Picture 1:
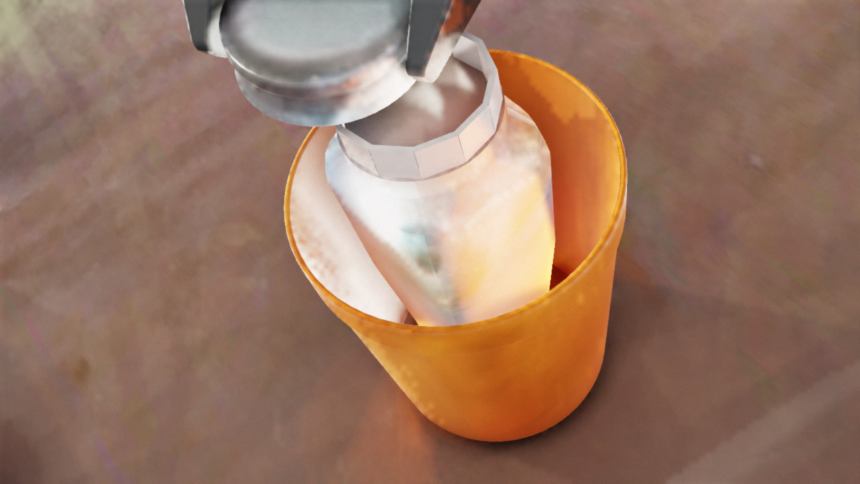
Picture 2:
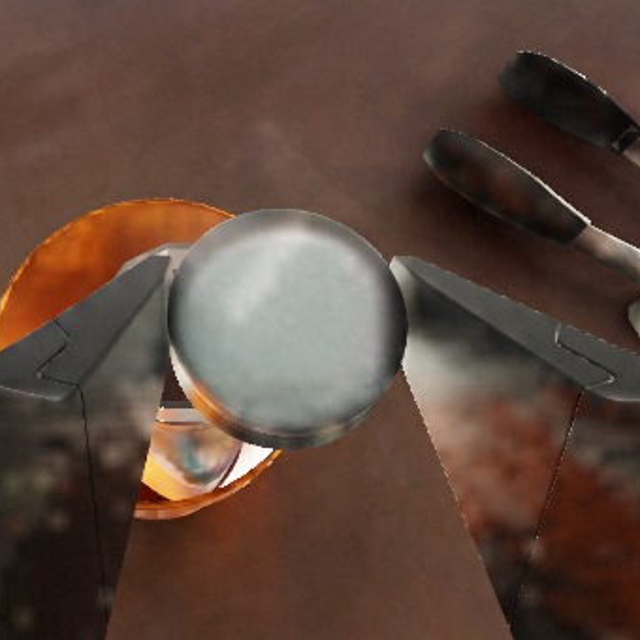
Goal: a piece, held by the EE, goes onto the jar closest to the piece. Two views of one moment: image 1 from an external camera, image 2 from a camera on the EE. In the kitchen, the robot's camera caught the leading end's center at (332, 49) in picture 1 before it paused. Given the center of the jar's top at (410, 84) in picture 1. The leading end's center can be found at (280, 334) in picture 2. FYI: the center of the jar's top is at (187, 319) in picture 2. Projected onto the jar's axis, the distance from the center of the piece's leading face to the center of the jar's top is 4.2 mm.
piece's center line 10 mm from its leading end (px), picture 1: (322, 14)
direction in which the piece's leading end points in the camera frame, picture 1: [0.13, 0.53, 0.84]
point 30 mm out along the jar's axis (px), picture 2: (193, 238)
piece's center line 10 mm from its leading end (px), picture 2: (286, 312)
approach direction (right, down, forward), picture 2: [-0.09, 0.55, 0.83]
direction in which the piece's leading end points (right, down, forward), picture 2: [-0.02, 0.55, 0.84]
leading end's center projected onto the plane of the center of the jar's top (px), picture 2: (276, 342)
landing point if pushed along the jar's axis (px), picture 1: (338, 63)

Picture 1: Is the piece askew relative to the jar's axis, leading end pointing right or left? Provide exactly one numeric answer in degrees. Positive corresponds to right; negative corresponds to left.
-3.6

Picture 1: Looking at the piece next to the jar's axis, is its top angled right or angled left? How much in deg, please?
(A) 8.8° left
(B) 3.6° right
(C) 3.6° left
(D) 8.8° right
B

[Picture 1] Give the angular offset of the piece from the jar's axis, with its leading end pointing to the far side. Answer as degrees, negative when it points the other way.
1.6

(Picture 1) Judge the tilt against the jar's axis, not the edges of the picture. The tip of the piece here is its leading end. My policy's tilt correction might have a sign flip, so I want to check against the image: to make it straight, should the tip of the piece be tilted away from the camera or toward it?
The tip should be tilted toward the camera.

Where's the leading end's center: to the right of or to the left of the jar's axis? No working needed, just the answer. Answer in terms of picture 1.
left

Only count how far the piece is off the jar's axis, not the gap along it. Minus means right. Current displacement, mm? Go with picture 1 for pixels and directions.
13 mm

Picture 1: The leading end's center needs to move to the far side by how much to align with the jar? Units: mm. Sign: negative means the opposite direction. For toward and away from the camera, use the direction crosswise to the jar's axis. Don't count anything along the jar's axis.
-13

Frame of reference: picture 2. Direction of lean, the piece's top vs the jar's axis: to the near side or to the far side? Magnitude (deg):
near side, 1.4°
